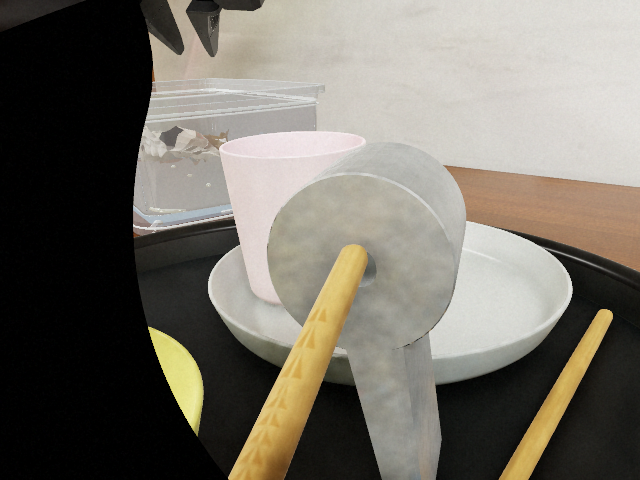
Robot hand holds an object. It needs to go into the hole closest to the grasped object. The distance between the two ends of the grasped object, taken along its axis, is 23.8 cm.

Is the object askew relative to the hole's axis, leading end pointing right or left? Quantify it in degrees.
Left, 1 deg
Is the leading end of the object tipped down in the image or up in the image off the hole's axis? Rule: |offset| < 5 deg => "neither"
Up
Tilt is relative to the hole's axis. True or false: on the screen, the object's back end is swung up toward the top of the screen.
False
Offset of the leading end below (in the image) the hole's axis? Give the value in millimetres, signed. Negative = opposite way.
-3.9
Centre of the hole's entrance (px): [356, 268]
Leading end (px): [355, 254]
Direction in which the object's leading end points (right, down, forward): [0.28, -0.50, 0.82]
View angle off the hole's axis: 27 deg
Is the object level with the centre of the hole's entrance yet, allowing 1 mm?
Yes
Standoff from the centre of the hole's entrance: 0.5 mm
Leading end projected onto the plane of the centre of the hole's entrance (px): [355, 253]
